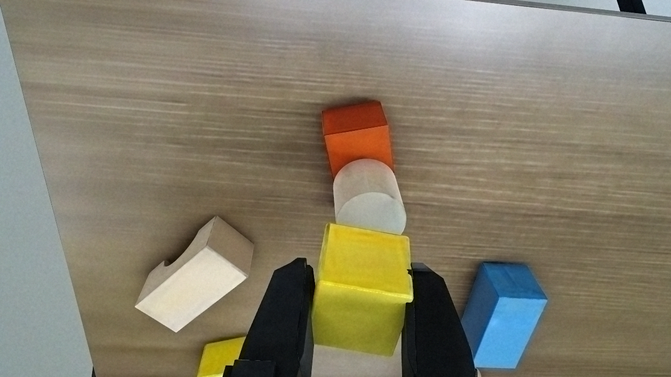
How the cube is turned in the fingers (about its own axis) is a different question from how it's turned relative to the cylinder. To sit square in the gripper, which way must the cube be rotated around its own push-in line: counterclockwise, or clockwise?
It must be rotated counterclockwise, by 10.9 degrees.
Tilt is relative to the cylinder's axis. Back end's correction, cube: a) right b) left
a
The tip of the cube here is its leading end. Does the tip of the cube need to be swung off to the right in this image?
No.
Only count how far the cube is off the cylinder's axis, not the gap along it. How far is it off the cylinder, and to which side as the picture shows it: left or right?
6.6 mm to the left
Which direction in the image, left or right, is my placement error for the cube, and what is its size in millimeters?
Left, 6.6 mm
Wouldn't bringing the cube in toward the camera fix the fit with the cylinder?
No
